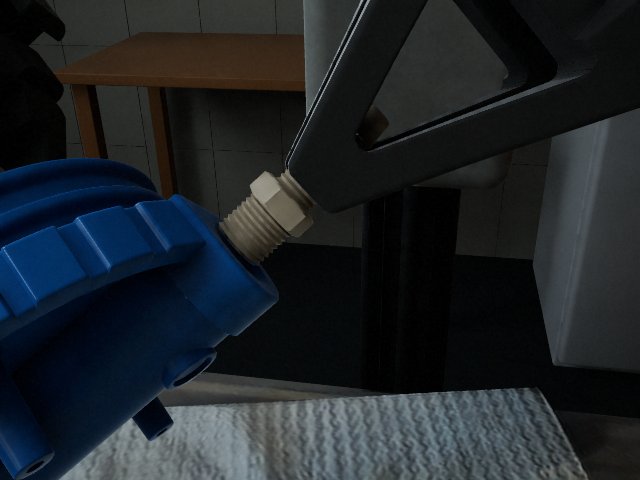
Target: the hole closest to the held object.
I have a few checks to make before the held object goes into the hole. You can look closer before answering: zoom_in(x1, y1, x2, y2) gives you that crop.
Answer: zoom_in(170, 50, 420, 300)
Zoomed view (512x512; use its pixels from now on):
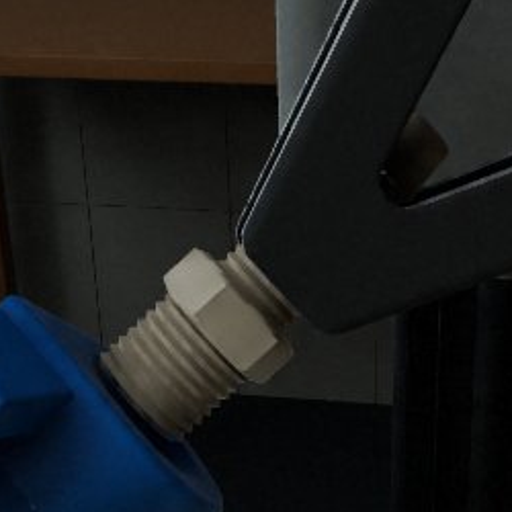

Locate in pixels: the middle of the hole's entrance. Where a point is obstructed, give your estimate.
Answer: (145, 417)

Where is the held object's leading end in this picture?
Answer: (137, 400)

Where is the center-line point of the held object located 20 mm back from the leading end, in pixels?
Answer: (269, 280)

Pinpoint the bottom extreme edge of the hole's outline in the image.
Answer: (195, 474)

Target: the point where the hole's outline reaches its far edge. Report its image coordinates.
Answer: (153, 409)

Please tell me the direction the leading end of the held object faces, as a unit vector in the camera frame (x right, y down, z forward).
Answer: [-0.74, 0.67, 0.04]

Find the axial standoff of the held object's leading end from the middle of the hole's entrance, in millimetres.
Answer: 0.8 mm

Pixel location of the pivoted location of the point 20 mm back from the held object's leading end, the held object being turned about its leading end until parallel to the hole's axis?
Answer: (272, 285)

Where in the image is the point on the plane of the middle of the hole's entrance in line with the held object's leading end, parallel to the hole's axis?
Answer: (131, 405)

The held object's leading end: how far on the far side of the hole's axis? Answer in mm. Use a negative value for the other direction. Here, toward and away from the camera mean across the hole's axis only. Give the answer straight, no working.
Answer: -2.2

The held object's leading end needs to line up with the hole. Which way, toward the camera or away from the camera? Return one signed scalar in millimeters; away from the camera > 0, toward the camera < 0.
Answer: 2.2

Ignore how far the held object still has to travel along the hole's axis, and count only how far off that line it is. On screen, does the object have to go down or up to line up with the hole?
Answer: Down

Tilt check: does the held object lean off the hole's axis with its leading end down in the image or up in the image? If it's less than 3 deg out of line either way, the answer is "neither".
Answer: neither

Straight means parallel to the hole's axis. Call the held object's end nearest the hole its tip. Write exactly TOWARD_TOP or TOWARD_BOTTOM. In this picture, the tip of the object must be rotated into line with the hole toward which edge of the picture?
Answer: TOWARD_TOP
